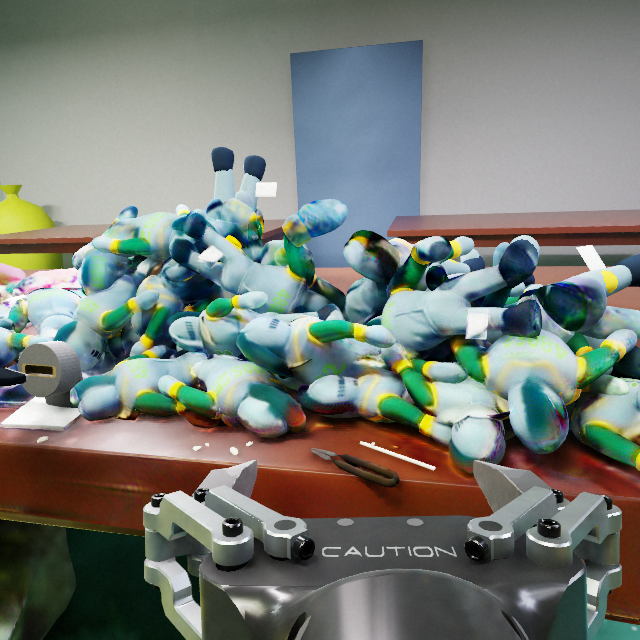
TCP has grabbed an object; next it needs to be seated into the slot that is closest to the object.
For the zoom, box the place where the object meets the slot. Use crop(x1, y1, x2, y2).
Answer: crop(0, 320, 100, 420)
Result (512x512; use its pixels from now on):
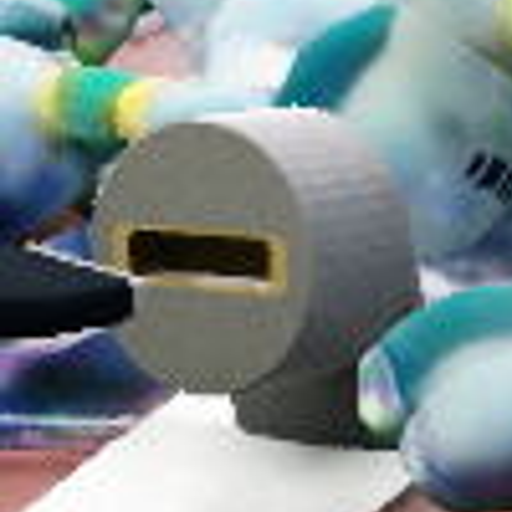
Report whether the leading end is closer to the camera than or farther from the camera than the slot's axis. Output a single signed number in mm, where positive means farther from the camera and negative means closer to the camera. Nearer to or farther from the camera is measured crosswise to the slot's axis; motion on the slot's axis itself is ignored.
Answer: +0.1
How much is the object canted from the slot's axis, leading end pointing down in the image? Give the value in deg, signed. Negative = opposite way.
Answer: 0
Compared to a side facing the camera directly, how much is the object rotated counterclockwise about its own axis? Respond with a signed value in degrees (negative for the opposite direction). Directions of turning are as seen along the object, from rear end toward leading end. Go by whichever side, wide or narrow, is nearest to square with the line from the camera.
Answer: -20
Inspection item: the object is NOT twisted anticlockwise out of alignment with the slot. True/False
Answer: True
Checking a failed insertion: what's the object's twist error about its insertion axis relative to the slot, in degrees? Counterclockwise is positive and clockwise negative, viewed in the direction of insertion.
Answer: -8°
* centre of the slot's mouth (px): [198, 259]
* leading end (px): [86, 278]
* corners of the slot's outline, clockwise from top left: [128, 228], [270, 239], [270, 290], [129, 278]
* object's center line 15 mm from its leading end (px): [26, 289]
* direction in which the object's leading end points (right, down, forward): [0.34, -0.06, 0.94]
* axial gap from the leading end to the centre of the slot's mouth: 32.1 mm
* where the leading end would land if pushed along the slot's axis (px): [198, 258]
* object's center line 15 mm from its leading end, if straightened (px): [30, 289]
